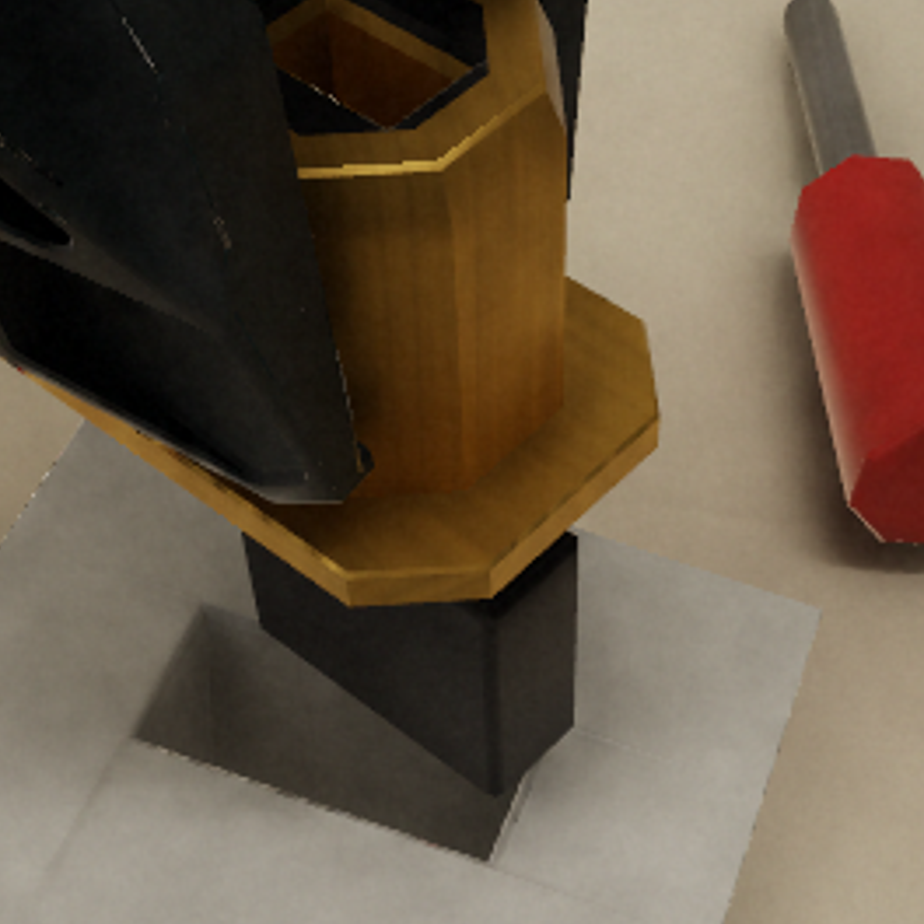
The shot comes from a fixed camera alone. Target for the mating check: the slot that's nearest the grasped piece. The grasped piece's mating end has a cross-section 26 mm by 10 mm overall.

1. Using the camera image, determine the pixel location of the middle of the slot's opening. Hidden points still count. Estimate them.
(343, 730)
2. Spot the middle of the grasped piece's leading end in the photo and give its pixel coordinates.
(414, 676)
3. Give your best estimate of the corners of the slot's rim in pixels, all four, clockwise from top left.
(203, 606), (550, 724), (493, 863), (130, 736)
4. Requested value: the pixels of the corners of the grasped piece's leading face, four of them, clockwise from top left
(253, 629), (339, 555), (582, 725), (496, 808)
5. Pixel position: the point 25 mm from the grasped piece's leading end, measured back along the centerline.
(393, 459)
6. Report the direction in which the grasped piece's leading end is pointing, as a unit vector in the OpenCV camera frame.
[0.02, 0.54, 0.84]
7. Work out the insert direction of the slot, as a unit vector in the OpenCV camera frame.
[-0.10, 0.55, 0.83]
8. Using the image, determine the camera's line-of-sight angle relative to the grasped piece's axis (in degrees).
36.0
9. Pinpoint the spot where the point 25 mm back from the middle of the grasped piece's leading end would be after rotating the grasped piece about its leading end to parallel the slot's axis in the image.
(439, 457)
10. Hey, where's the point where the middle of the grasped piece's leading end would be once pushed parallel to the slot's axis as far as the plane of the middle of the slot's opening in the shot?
(411, 699)
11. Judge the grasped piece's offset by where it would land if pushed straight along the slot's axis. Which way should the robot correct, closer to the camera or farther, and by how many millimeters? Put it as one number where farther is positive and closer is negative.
-4 mm
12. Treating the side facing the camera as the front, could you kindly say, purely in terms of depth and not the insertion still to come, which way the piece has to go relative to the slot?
Toward the front
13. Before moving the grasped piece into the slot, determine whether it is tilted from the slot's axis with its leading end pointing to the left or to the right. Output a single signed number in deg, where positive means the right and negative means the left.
+7.0
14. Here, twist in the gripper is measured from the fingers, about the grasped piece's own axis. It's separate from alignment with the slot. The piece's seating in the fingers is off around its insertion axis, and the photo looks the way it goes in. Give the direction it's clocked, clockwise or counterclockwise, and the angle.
clockwise, 13.9°
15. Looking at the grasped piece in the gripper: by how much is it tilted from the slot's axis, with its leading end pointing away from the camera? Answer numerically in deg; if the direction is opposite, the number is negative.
+1.0
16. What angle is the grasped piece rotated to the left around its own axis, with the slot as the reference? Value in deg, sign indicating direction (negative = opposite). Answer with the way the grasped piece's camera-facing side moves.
+22.5
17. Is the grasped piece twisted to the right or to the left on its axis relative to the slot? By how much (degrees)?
22.5° left
